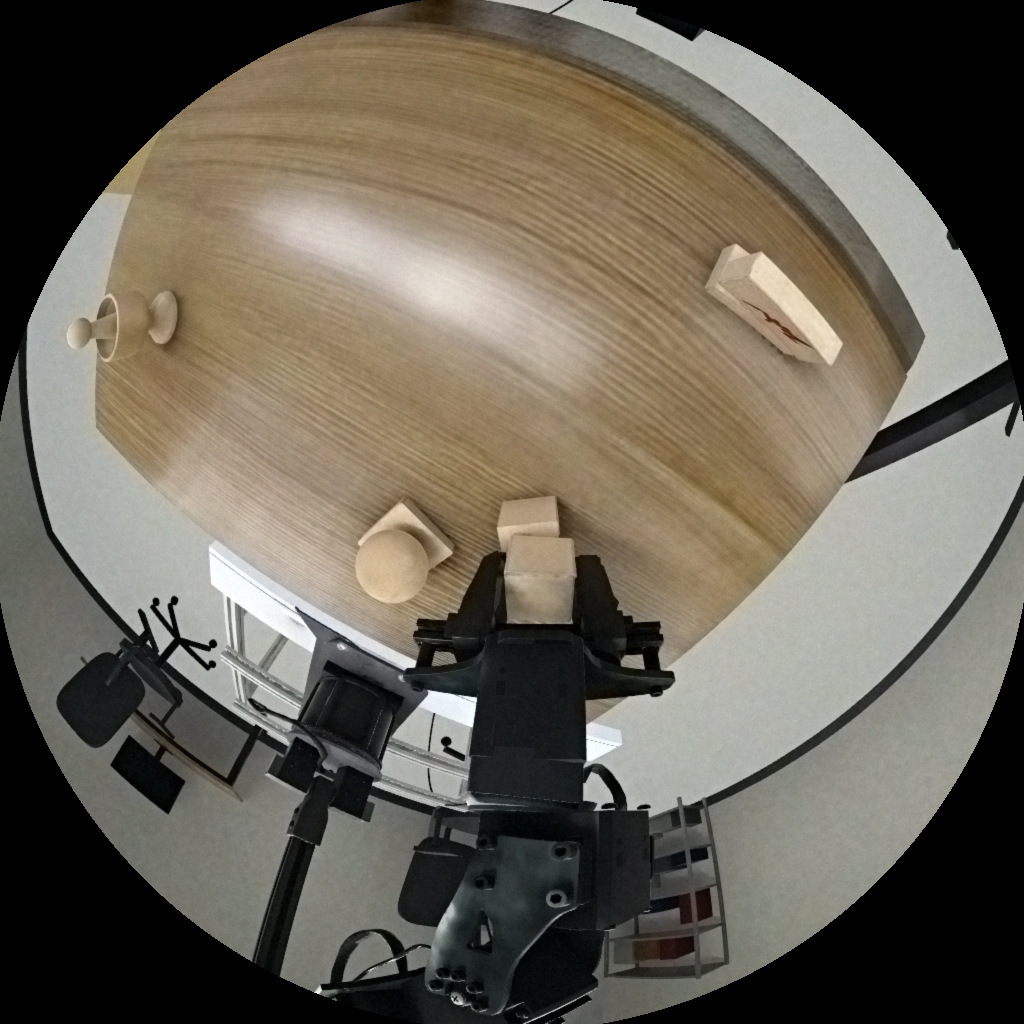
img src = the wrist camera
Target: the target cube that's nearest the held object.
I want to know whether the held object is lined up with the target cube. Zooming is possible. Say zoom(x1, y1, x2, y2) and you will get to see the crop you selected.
zoom(470, 490, 620, 640)
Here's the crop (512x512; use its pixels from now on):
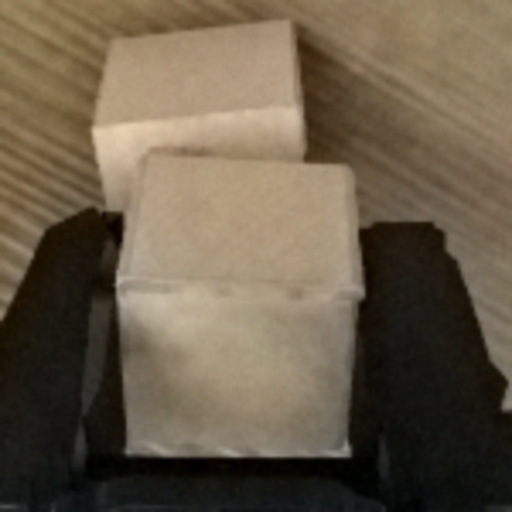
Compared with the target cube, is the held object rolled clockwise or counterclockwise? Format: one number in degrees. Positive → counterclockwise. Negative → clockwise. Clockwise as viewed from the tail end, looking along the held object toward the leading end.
-11
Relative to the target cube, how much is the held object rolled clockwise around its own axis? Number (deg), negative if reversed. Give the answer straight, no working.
11
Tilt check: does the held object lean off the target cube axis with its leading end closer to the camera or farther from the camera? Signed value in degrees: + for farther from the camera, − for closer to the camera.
-1
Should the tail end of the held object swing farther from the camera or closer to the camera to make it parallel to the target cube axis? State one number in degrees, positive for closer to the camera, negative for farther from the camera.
1
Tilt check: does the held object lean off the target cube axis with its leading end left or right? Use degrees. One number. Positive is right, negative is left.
1
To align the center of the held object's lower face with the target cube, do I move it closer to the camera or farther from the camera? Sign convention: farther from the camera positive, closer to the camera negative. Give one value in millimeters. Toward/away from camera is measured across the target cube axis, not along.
-6.2
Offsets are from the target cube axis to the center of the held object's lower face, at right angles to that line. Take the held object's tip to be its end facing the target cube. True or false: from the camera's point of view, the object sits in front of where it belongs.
False
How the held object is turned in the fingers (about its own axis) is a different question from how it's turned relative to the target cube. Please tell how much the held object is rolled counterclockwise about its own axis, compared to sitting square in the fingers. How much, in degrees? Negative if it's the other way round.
-4
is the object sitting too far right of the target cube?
yes
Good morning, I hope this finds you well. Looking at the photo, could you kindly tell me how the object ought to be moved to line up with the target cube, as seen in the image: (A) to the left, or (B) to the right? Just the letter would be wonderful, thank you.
A
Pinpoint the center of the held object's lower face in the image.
[241, 244]
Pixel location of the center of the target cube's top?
[207, 201]
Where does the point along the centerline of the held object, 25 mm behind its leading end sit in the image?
[237, 357]
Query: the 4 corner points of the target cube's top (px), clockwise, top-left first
[88, 127], [300, 104], [319, 269], [123, 287]
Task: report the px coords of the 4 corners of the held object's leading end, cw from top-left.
[138, 151], [358, 163], [336, 328], [135, 316]
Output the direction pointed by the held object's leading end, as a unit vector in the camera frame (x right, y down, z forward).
[0.09, -0.48, 0.87]
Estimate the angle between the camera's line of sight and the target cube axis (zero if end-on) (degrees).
33 deg
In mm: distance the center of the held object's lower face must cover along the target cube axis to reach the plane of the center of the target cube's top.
2.1 mm
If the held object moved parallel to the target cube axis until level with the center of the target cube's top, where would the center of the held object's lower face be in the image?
[242, 236]
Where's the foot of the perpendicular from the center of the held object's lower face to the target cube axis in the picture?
[207, 208]
